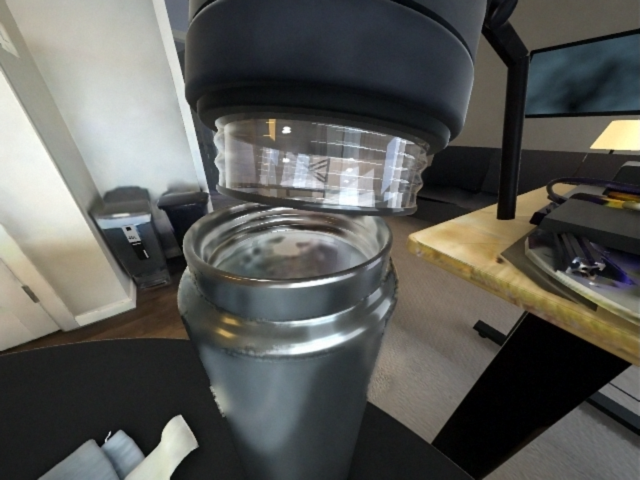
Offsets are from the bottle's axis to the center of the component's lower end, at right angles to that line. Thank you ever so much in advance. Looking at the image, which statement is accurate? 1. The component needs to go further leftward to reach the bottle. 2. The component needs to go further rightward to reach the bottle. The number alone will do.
1
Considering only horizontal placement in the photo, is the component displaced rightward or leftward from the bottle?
It's displaced rightward.
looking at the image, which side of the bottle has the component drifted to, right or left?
right
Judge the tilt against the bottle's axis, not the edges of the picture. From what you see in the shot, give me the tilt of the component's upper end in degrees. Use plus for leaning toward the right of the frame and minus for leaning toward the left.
5°
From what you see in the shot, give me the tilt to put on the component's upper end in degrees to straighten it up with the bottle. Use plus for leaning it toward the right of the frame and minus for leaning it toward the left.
-5°
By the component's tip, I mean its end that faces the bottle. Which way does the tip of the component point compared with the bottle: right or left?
Left
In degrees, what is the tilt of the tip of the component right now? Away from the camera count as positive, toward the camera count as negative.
-11°
